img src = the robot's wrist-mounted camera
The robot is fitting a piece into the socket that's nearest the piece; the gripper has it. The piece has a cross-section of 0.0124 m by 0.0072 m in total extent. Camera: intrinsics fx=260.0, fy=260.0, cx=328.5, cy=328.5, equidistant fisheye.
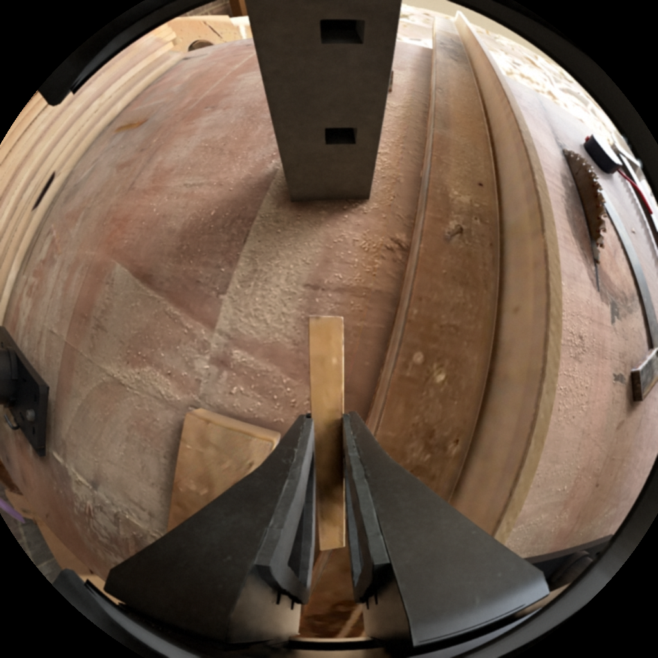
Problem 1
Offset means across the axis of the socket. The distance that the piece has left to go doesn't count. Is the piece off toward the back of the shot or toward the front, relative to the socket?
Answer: Toward the front
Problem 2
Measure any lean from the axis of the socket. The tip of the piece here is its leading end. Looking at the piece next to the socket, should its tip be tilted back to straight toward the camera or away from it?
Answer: Its tip should be tilted back away from the camera.
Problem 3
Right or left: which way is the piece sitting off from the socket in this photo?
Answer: left
